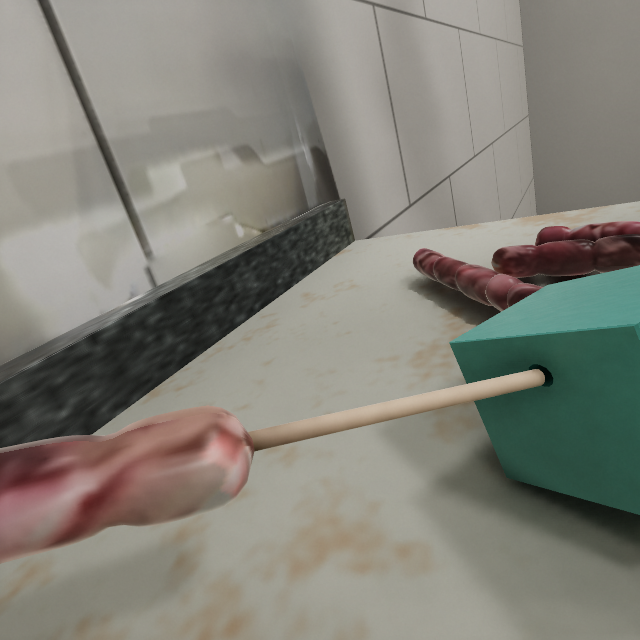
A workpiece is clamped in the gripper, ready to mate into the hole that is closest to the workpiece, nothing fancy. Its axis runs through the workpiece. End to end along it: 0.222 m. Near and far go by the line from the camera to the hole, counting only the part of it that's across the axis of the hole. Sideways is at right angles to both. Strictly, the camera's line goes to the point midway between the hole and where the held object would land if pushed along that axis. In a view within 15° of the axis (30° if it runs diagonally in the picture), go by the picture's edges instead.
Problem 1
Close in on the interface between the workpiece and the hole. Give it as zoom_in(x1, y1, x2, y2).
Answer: zoom_in(450, 320, 590, 460)
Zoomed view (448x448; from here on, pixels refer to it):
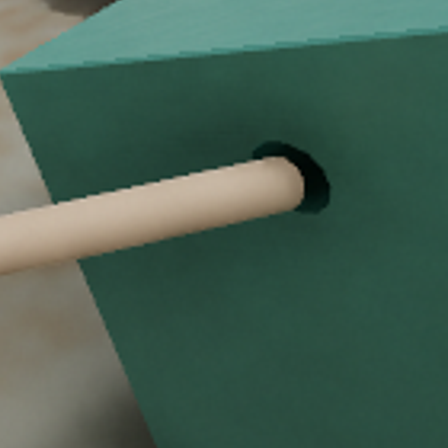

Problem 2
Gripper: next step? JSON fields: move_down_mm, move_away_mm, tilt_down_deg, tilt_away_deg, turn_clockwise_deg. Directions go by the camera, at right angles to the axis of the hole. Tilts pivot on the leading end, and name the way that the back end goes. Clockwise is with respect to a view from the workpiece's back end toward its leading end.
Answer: {"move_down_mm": -0.2, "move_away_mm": 2.8, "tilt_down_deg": 17, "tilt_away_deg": 0, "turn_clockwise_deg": 0}

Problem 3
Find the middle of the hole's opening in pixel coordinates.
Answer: x=289, y=177

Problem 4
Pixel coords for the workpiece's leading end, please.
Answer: x=288, y=181

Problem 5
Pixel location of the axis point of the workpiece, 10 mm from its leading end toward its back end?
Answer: x=180, y=207

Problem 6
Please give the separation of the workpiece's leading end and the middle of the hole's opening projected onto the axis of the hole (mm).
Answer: 2.9

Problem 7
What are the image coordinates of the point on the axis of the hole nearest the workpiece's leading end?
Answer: x=266, y=193

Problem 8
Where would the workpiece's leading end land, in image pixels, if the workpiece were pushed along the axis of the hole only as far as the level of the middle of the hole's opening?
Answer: x=312, y=165

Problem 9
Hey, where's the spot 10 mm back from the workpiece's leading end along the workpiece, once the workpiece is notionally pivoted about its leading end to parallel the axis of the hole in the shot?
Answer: x=204, y=241

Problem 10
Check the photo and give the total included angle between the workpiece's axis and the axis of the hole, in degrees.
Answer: 16.9
